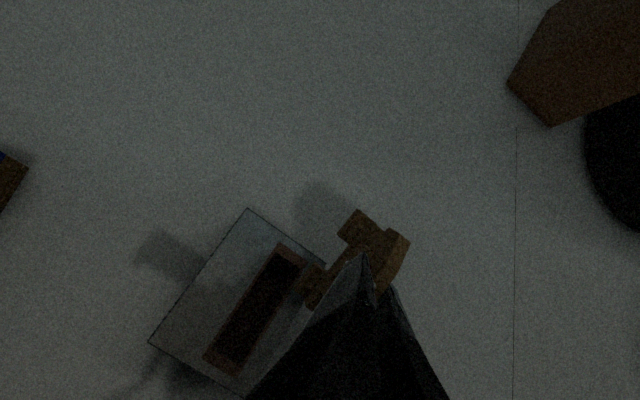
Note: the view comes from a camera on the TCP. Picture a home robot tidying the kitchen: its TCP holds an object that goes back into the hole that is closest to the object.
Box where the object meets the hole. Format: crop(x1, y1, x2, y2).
crop(160, 110, 450, 400)
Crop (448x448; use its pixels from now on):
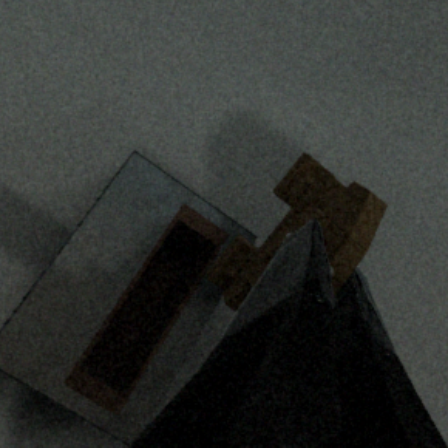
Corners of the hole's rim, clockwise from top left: (178, 219), (217, 245), (124, 396), (79, 369)
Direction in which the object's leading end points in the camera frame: [-0.22, -0.19, 0.96]
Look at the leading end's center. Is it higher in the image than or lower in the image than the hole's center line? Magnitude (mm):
27.9 mm higher
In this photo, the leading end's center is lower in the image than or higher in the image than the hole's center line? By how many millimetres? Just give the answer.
27.9 mm higher
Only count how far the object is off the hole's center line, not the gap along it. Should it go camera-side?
Yes.
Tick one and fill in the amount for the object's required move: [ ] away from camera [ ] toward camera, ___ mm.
Toward camera, 26.9 mm
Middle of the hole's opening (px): (152, 303)
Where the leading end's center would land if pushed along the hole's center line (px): (247, 224)
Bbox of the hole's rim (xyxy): [79, 219, 217, 396]
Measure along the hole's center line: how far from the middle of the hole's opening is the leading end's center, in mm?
Unclear when looking along the axis: about 11 to 28 mm. A look from the side would help.
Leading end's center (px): (268, 222)
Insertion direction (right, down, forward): [-0.34, 0.19, 0.92]
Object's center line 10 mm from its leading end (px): (277, 234)
